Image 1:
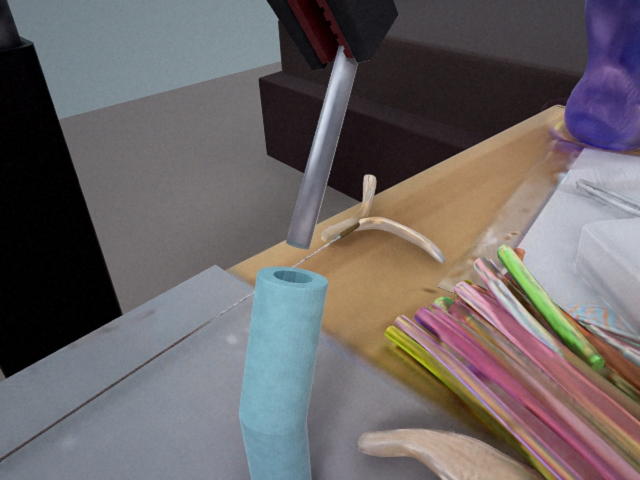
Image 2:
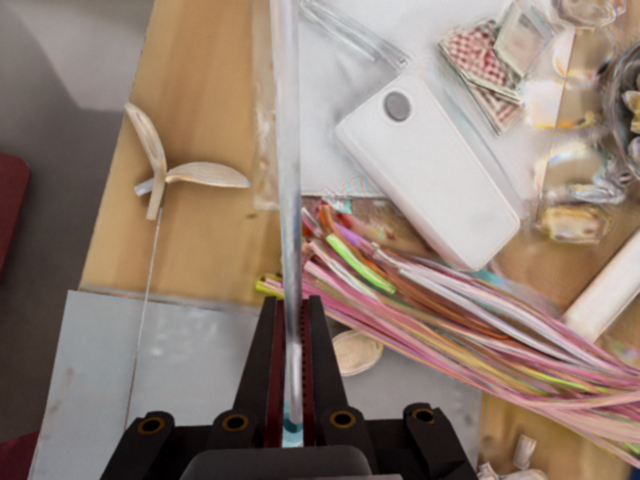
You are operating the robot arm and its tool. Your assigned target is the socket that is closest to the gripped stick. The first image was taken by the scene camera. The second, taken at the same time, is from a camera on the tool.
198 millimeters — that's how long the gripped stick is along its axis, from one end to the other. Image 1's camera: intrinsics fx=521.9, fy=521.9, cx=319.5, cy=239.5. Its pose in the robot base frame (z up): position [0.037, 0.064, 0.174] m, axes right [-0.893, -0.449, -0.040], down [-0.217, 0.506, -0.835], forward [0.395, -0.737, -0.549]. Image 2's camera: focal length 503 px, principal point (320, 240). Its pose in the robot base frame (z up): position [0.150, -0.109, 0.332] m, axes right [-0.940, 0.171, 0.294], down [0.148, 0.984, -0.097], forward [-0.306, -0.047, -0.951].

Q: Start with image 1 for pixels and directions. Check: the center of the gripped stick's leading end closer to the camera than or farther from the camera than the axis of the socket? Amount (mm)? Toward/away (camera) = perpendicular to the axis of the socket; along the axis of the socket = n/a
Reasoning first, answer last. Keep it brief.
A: Image 1: leading end at (297, 245), socket at (293, 276)
Image 2: leading end at (296, 417), socket at (293, 420)
Let g be the gap along the axis, d the offset away from image 1's camera, and s the offset to the right in image 1
s ≈ 0.1 mm
In image 1 it looks 8.7 mm out along the axis: 0.96 g + 0.27 d = 8.7
In image 2 it looks 0.3 mm across the axis (right is positive): -0.99 d + 0.15 s = 0.3
Solving: g = 9.1 mm, d = -0.3 mm
=> closer, 0.3 mm

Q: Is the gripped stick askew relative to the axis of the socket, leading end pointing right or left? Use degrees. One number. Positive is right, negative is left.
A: -7

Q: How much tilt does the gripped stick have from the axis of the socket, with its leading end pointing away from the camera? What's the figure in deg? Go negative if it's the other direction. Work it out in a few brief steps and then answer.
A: If it were straight, the gripped stick would be seen about 78° from end-on
It's seen about 100° from end-on
Its back end leans 100 - 78 = 22° farther from the camera, so its leading end points closer to the camera
=> -22
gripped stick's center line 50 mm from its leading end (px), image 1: (340, 86)
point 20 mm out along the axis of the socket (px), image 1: (303, 207)
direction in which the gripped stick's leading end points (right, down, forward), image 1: [-0.24, 0.95, -0.20]
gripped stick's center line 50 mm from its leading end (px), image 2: (294, 350)
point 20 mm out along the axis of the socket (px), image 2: (300, 412)
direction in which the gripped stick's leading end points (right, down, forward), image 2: [-0.01, 0.78, 0.63]
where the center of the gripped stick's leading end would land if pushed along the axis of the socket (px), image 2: (294, 421)
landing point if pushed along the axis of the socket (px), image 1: (293, 276)
